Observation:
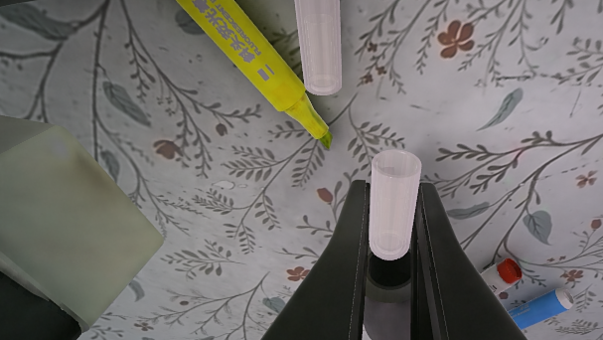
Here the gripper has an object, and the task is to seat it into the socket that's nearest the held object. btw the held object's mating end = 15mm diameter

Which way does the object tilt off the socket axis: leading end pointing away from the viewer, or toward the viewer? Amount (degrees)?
Toward, 4°

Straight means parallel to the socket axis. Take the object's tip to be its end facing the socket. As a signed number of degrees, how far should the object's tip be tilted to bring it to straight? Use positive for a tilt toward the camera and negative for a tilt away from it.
-4°

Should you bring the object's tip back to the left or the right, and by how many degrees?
The right, 9°

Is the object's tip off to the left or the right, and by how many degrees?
The left, 9°
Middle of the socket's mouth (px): [391, 265]
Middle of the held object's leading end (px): [389, 245]
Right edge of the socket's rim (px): [415, 262]
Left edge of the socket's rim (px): [367, 269]
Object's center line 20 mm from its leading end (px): [393, 203]
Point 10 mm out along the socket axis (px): [389, 249]
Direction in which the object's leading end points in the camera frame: [-0.04, 0.76, 0.65]
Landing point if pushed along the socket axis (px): [392, 265]
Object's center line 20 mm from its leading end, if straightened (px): [383, 207]
